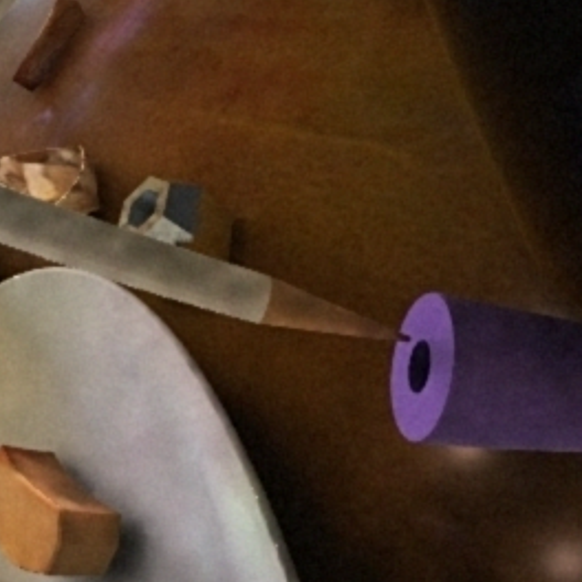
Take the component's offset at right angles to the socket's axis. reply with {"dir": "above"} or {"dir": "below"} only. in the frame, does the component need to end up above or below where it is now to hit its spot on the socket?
{"dir": "below"}

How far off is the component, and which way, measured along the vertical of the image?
3.4 mm toward the top

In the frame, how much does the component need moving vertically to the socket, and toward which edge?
3.4 mm, toward the bottom edge

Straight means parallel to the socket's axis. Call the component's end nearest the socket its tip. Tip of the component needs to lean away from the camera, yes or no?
No

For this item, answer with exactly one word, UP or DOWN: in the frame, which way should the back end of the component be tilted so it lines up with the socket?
DOWN

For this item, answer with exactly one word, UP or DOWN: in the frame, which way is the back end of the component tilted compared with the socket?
UP

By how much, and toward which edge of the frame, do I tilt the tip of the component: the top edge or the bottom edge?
4° toward the top edge
